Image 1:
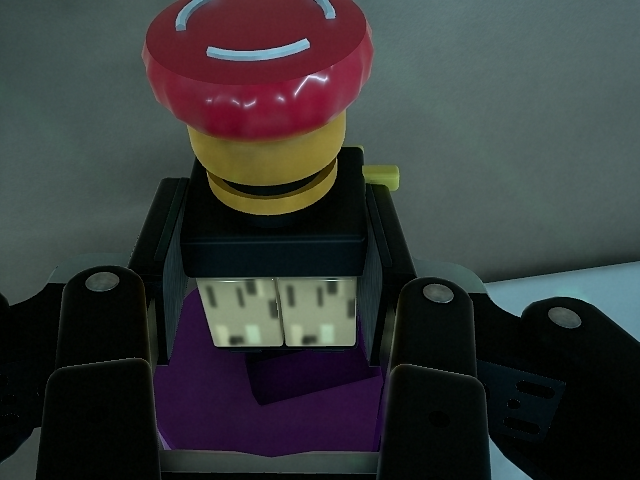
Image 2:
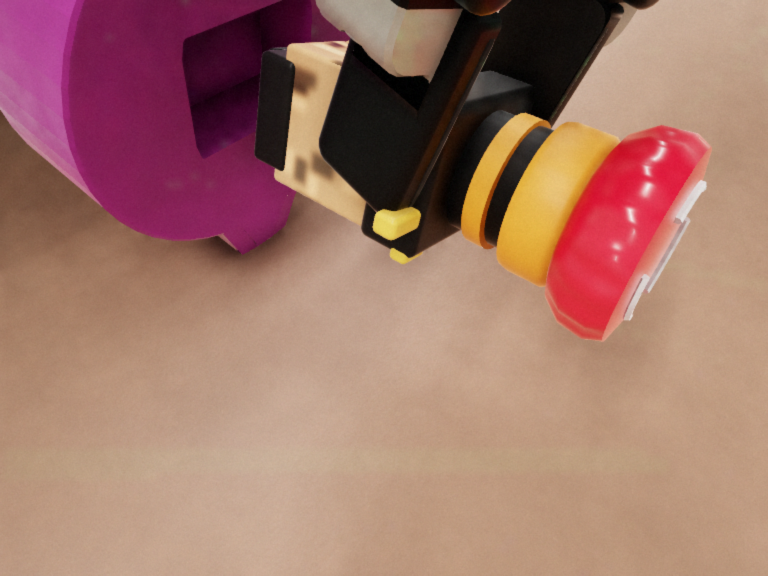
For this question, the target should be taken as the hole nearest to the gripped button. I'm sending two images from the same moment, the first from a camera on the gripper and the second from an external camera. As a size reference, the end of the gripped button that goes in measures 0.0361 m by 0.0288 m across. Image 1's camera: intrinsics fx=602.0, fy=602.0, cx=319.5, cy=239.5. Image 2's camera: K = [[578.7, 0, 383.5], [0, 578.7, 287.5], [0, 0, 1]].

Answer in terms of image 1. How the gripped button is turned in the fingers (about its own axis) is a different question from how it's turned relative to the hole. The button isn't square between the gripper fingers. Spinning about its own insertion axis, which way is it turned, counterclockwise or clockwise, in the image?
clockwise
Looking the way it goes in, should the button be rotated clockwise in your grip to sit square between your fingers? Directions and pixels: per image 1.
No
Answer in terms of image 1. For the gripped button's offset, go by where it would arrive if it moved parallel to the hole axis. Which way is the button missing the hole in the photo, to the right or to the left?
It's missing it to the left.
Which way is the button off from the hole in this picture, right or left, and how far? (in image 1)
Left, 5 mm
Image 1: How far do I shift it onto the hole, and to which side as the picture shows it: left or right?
5 mm to the right
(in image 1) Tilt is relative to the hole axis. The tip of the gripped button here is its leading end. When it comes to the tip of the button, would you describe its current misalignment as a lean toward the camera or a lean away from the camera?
Away
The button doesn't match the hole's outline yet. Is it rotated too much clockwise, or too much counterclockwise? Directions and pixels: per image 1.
It's rotated too much clockwise.
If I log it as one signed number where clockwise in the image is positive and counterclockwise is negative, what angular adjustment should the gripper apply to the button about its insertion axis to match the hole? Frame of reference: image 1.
-17°
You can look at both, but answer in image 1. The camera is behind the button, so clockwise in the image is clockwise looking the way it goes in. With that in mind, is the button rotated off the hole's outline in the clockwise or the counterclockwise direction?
It's rotated off in the clockwise direction.
